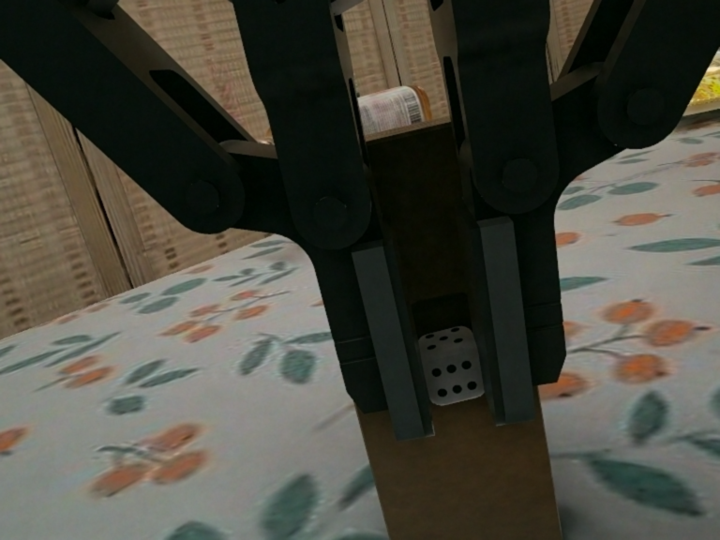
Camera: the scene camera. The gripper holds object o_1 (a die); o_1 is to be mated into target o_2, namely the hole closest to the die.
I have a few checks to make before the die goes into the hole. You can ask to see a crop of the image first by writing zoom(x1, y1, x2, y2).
zoom(380, 260, 560, 440)
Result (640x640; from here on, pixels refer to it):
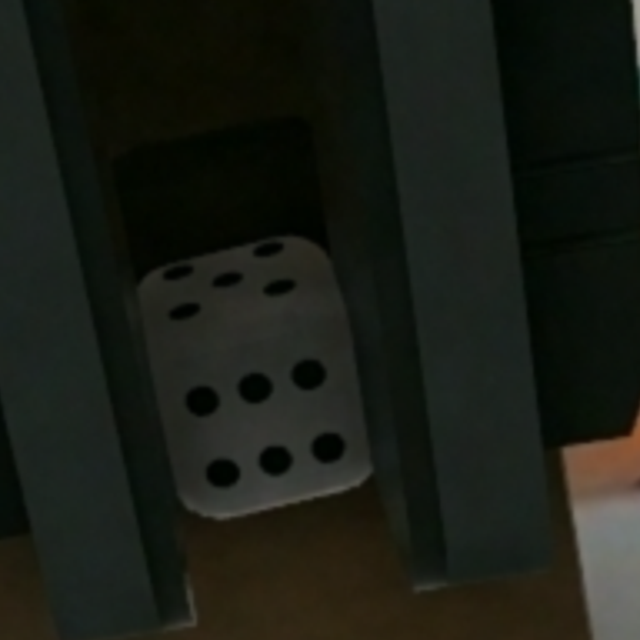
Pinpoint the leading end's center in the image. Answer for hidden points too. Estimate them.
x=242, y=328
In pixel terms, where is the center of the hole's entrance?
x=229, y=241
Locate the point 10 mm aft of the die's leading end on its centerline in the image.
x=261, y=406
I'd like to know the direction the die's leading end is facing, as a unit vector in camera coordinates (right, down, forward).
[0.04, -0.30, 0.95]
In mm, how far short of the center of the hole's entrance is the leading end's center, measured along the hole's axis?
2 mm
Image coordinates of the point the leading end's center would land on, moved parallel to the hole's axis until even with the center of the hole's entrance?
x=239, y=315
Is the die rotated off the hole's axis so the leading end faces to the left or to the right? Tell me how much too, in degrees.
1° right
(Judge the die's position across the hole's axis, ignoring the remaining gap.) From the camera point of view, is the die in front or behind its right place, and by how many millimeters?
Behind, 5 mm
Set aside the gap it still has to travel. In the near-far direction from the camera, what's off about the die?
It's too far from the camera.
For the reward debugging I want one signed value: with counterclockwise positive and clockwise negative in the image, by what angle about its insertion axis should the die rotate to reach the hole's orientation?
-4°
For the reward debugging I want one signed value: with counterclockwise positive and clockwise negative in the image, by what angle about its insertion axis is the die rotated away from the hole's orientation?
4°
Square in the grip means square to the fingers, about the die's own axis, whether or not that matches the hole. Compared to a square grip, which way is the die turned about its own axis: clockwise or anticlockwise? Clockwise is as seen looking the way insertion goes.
Anticlockwise
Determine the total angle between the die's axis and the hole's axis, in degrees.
1
